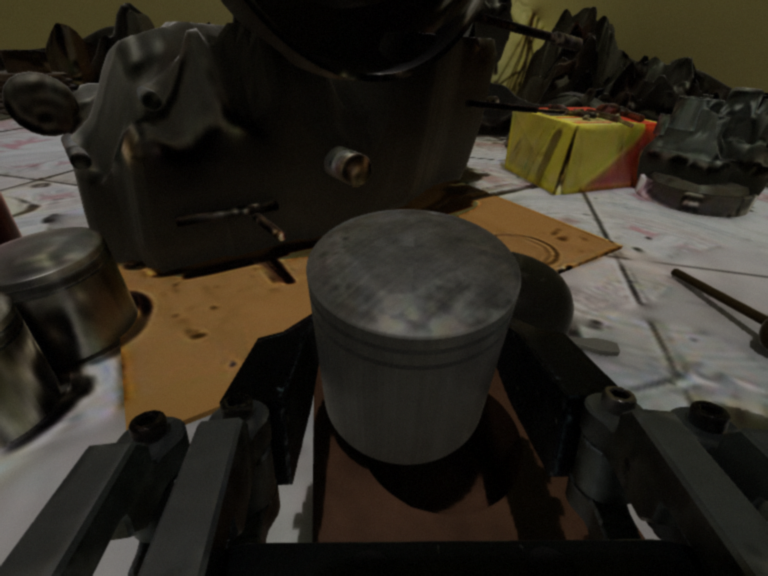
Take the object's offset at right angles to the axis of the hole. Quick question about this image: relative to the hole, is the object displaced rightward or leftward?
It's displaced leftward.
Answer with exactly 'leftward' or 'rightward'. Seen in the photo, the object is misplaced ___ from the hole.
leftward
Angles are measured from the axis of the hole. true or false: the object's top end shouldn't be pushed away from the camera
false
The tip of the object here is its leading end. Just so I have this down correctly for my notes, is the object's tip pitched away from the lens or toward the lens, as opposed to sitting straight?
Away
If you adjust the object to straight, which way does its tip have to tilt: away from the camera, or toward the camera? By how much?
Toward the camera, 8 degrees
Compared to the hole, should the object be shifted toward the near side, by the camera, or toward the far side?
Toward the near side, 6.1 mm.
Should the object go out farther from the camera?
No
